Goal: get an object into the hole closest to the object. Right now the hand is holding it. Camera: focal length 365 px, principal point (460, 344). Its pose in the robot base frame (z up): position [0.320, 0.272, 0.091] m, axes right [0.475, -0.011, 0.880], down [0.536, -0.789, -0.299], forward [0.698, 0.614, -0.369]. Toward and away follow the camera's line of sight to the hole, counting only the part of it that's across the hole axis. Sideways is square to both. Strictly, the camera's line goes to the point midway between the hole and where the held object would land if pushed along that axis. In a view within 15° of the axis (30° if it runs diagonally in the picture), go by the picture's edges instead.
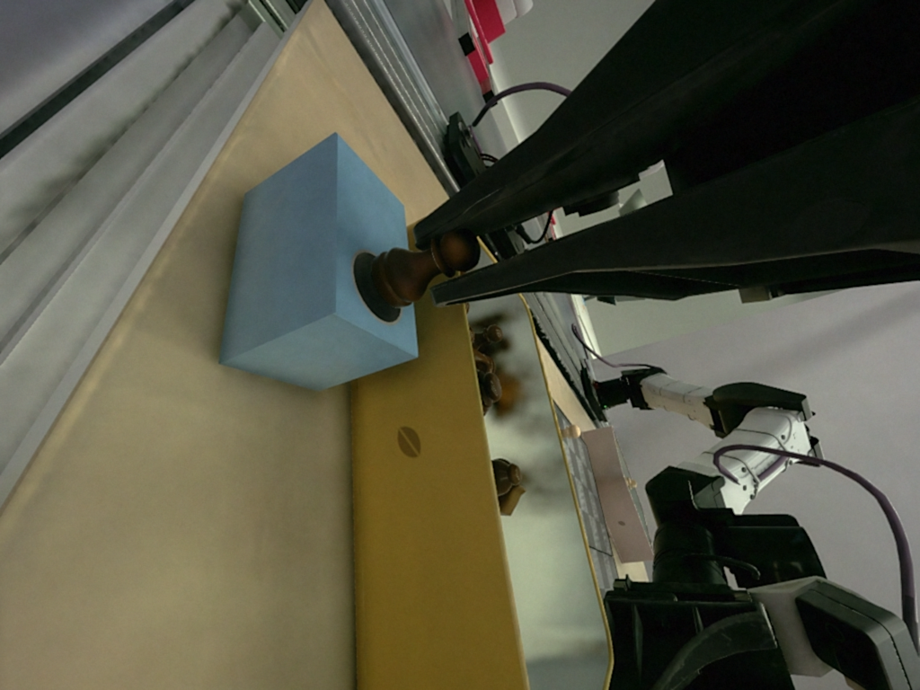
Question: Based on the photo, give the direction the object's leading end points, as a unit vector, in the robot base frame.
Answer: [0.01, -0.01, -1.00]
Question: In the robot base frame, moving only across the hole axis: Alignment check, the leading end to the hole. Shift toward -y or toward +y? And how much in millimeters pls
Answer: -y, 2.0 mm
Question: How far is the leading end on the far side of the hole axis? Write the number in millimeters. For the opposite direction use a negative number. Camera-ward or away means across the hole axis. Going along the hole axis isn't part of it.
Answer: 2.4
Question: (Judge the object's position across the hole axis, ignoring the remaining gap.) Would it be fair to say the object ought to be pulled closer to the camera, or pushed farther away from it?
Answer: pulled
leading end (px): (387, 283)
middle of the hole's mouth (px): (379, 287)
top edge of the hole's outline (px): (362, 252)
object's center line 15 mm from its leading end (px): (432, 262)
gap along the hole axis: 1.7 mm
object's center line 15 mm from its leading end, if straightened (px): (433, 262)
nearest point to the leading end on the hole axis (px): (384, 285)
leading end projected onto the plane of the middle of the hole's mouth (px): (382, 285)
